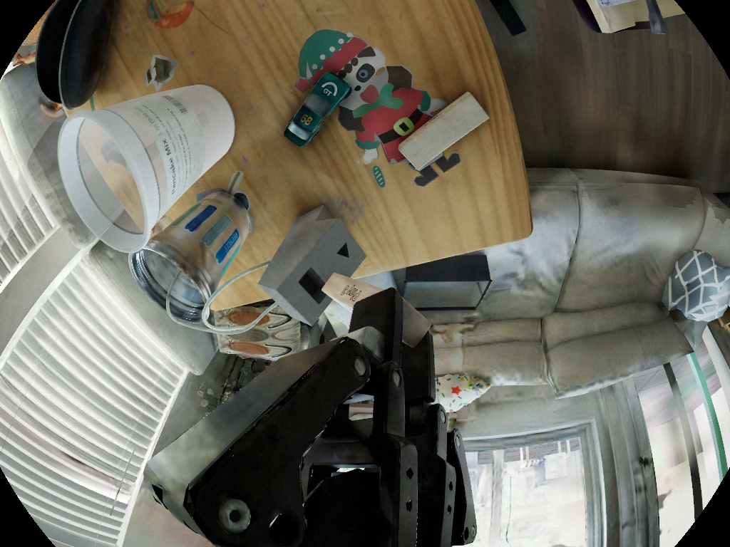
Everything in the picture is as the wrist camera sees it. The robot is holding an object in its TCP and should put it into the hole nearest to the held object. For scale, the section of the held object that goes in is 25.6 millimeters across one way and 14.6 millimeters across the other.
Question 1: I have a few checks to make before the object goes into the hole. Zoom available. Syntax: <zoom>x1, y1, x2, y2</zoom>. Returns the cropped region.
<zoom>250, 120, 510, 380</zoom>
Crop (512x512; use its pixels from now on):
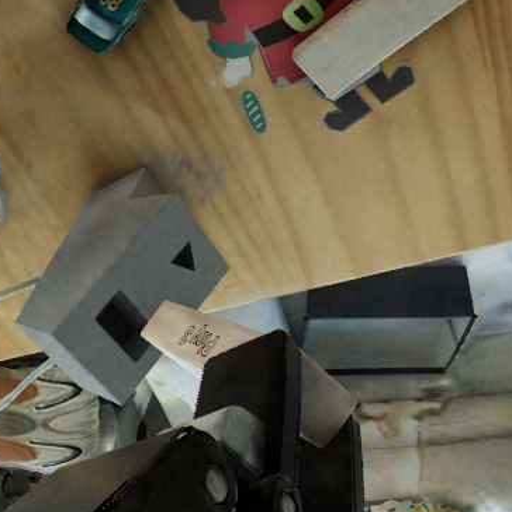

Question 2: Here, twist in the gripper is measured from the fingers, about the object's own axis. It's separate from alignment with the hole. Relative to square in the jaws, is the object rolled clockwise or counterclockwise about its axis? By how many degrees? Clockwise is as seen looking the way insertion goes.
Counterclockwise, 7°

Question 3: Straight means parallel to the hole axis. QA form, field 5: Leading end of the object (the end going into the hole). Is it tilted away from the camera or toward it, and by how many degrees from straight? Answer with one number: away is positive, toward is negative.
13°

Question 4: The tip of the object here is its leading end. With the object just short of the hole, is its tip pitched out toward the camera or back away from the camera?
Back away from the camera

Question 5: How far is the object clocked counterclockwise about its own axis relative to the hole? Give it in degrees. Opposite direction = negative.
8

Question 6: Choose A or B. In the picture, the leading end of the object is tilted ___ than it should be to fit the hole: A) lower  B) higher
B

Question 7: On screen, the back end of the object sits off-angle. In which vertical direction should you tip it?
Up

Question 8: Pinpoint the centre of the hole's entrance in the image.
[127, 326]

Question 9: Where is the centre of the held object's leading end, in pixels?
[179, 338]

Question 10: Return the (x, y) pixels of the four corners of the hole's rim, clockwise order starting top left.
[119, 288], [159, 334], [136, 363], [94, 318]

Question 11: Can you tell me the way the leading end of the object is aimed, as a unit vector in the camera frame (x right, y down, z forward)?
[-0.46, -0.13, 0.88]

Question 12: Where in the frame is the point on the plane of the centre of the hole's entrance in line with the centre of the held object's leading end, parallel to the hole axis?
[127, 326]

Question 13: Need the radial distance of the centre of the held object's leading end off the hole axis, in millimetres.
0 mm
